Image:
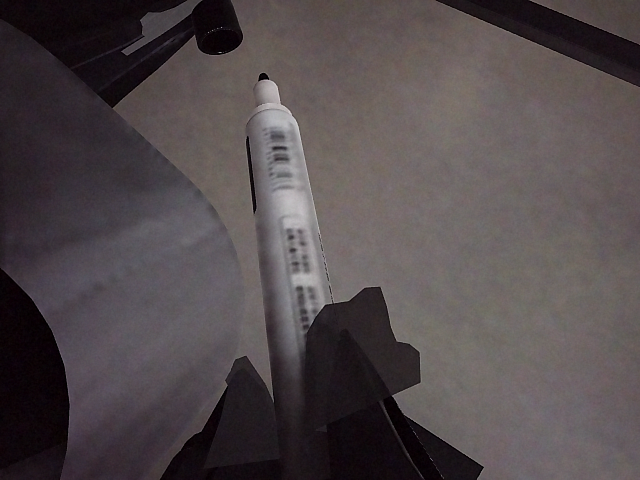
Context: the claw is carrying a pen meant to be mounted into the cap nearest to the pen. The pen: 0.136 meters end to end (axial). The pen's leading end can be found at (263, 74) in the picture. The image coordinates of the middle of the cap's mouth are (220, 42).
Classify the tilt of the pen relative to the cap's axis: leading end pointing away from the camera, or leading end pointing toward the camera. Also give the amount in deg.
Away, 26°

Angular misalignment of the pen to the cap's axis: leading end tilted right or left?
Right

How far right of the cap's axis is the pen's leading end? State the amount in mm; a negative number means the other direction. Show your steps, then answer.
Leading end at (263, 74), cap at (220, 42)
Gap along the axis ≈ 14.6 mm
Pushed straight in, it lands at (250, 33)
Its miss has a component of 31.2 px right
Scale that way ≈ 3.25 px/mm
Offset = 31.2 / 3.25 = 9.6 mm
Answer: 9.6

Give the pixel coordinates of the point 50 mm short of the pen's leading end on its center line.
(280, 187)

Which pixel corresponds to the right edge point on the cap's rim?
(239, 36)

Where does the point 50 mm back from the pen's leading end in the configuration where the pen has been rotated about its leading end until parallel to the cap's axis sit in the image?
(308, 226)
